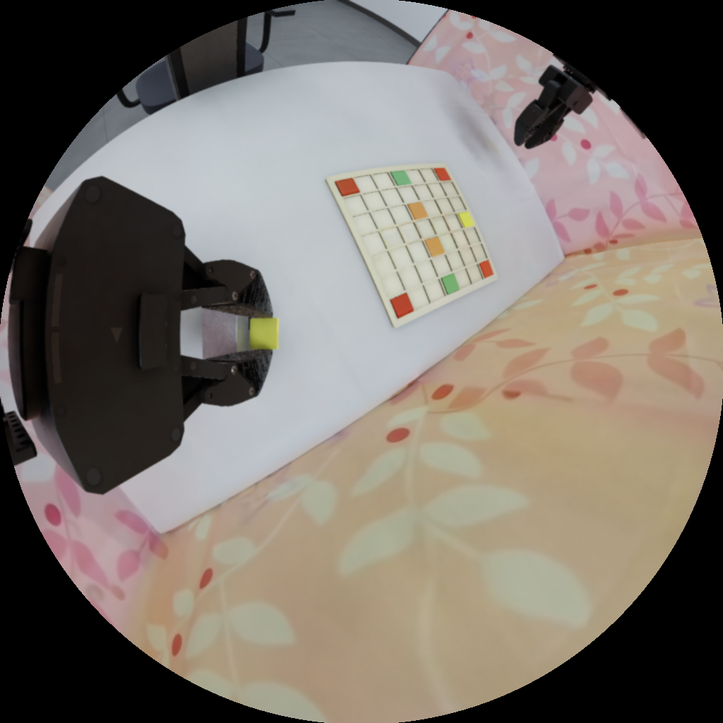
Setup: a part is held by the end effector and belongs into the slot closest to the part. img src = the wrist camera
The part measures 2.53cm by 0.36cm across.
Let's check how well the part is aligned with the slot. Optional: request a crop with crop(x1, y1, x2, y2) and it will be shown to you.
crop(200, 260, 330, 390)
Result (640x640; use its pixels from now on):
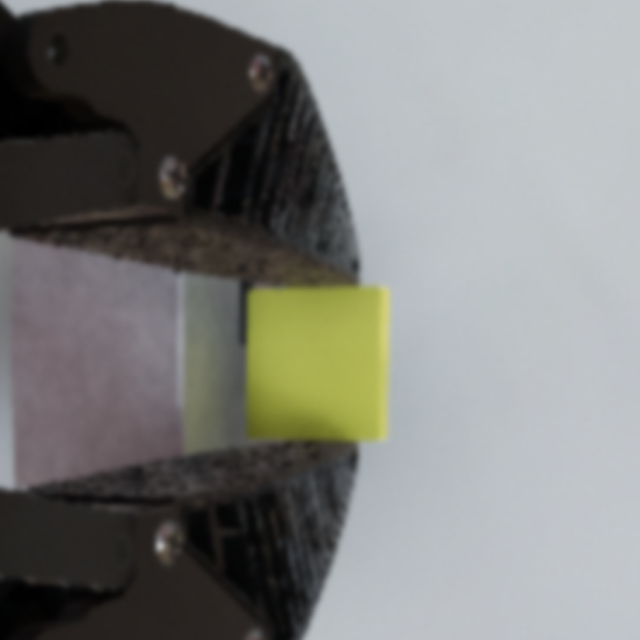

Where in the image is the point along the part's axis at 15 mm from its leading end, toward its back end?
(328, 363)

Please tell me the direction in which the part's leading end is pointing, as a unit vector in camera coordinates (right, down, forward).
[-1.00, -0.03, 0.08]

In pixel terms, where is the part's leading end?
(251, 364)

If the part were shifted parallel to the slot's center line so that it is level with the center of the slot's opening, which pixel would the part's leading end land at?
(232, 365)

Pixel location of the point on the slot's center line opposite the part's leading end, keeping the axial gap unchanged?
(266, 269)

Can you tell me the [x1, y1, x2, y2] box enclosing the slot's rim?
[239, 193, 255, 346]

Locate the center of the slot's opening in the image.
(246, 270)

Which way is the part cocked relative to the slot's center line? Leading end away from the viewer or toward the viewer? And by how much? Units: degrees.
away, 1.0°

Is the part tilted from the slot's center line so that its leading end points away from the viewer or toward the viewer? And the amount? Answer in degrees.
away, 1.0°

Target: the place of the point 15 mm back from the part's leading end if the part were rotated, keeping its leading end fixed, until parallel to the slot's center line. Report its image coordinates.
(329, 362)

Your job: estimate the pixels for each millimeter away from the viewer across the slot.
2.7

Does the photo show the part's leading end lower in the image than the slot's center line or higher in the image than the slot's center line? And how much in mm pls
lower, 16.3 mm

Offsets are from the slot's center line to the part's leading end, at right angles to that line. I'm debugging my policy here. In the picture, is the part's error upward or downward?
Downward

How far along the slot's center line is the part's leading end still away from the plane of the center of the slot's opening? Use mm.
4.0 mm

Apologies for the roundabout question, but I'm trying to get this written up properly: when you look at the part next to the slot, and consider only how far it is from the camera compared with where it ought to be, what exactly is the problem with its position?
It's too close to the camera

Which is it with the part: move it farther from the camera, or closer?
Move it farther from the camera, 6.1 mm.
